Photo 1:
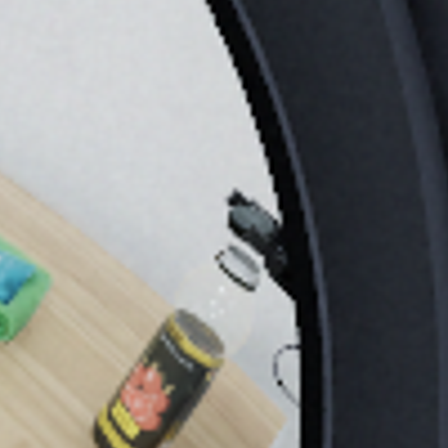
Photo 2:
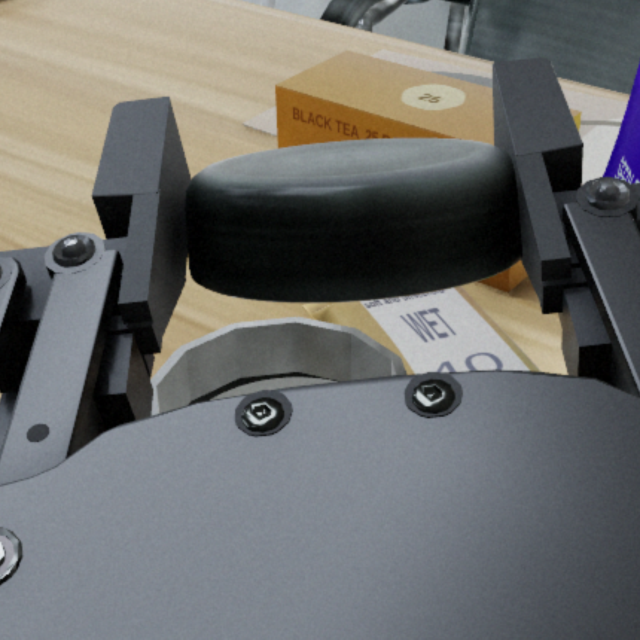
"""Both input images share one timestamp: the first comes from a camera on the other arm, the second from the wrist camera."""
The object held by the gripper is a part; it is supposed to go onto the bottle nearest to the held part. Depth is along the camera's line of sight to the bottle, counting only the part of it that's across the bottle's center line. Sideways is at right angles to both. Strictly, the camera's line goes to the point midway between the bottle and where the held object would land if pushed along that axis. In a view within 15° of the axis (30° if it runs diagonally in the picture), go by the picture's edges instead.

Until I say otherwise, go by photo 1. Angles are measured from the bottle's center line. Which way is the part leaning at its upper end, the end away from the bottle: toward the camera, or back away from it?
Toward the camera

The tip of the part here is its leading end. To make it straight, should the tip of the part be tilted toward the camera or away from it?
The tip should be tilted 12.9° toward the camera.

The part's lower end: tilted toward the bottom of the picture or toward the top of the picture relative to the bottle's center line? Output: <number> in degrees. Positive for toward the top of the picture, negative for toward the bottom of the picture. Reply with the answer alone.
-13.3

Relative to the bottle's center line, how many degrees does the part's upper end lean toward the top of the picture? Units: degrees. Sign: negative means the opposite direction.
13.3

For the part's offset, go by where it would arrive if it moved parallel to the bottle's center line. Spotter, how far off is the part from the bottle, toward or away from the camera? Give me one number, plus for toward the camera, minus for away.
-7.8 mm

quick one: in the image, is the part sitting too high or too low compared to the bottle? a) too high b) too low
a

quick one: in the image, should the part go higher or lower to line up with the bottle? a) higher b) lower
b
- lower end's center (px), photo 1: [249, 232]
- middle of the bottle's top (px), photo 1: [244, 258]
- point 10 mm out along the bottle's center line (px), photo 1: [250, 248]
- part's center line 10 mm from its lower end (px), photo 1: [251, 221]
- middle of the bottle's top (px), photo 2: [279, 392]
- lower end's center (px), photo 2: [358, 259]
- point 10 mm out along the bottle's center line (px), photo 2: [276, 329]
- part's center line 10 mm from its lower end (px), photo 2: [352, 180]
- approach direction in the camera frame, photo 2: [0.00, 0.85, 0.53]
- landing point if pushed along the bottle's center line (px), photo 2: [358, 382]
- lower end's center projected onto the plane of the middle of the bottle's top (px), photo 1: [238, 250]

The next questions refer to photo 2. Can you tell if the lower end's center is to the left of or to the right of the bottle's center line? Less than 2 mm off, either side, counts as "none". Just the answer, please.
right

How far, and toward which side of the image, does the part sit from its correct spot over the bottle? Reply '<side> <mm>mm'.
right 10.4mm

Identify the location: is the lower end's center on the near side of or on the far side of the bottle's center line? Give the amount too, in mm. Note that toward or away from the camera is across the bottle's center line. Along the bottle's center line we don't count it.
1.7 mm to the far side
